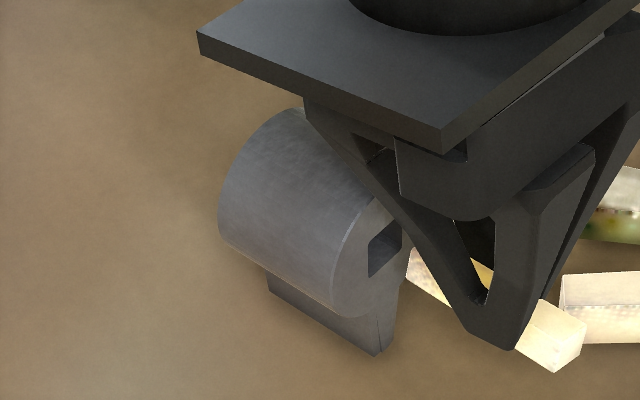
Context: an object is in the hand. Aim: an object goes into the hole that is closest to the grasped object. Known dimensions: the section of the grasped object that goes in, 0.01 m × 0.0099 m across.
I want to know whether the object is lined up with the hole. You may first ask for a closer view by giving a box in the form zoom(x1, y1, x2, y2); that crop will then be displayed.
zoom(310, 170, 450, 310)
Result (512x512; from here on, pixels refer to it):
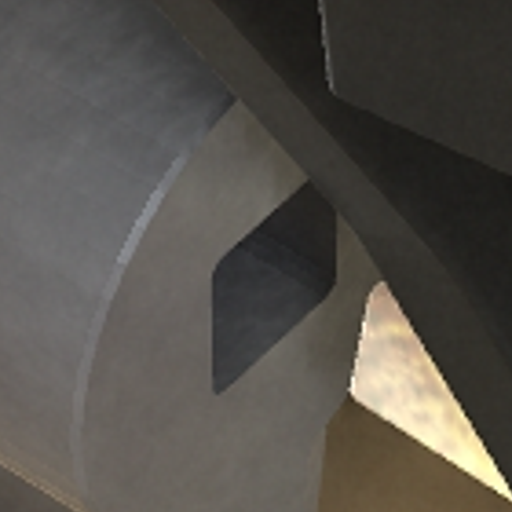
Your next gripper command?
Turn the object 13 degrees counterclockwise, as seen from its rear end. Shift the object 2 mm down in the image and 5 mm closer to the camera. Then guide it straight in.
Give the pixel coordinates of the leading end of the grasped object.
[392, 316]
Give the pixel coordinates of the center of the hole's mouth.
[275, 277]
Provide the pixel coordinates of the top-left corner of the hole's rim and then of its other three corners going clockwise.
[211, 263], [337, 154], [336, 291], [212, 401]
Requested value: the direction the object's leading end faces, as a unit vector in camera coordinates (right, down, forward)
[-0.75, -0.46, 0.47]
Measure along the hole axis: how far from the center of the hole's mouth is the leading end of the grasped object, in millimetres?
7 mm
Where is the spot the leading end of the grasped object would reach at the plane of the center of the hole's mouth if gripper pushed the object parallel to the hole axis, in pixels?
[316, 272]
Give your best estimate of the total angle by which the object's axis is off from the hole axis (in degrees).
1 degree
